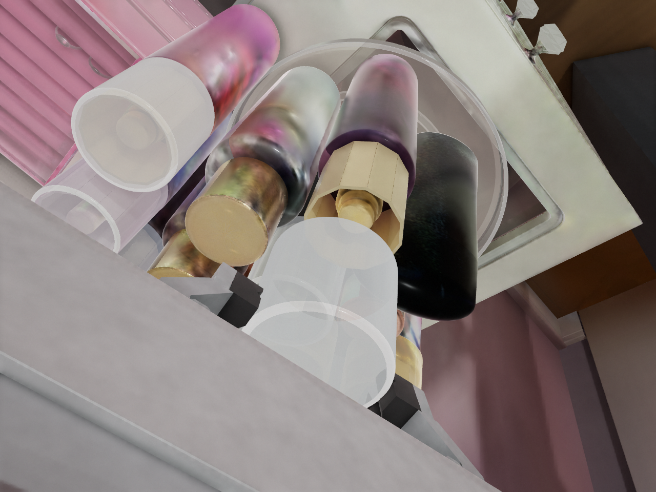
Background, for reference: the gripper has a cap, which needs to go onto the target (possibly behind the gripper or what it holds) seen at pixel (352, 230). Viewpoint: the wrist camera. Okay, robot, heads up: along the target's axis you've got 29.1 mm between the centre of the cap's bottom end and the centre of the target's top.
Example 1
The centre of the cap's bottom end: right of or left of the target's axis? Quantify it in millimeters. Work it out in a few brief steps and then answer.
Leading end at [332, 272], target at [352, 230]
Gap along the axis ≈ 29.1 mm
Pushed straight on, it lands at [344, 229]
Its miss has a component of 8.1 px left
Scale that way ≈ 2.36 px/mm
Offset = 8.1 / 2.36 = 3.4 mm
Answer: left, 3.4 mm
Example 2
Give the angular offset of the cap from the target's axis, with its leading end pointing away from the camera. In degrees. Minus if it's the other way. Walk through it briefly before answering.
If it were straight, the cap would be seen about 41° from end-on
It's seen about 38° from end-on
Its back end leans 41 - 38 = 3° toward the camera, so its leading end points away from the camera
Answer: +3
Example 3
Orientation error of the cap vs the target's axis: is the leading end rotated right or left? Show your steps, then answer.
Leading end at [332, 272]
30 mm back along its center line: [320, 327]
If it were straight, that would be at [316, 330]
The difference has a component of 3.2 px right
At about 3.06 px/mm, that's 3.2 / 3.06 = 1.0 mm
Its back end leans asin(1.0 / 30) = 2° that way, so its leading end points left
Answer: left
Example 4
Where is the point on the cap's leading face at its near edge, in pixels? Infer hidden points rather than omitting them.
[346, 218]
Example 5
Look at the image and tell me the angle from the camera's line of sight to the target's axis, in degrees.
35 deg
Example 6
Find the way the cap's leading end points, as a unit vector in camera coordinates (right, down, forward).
[0.14, -0.56, 0.82]
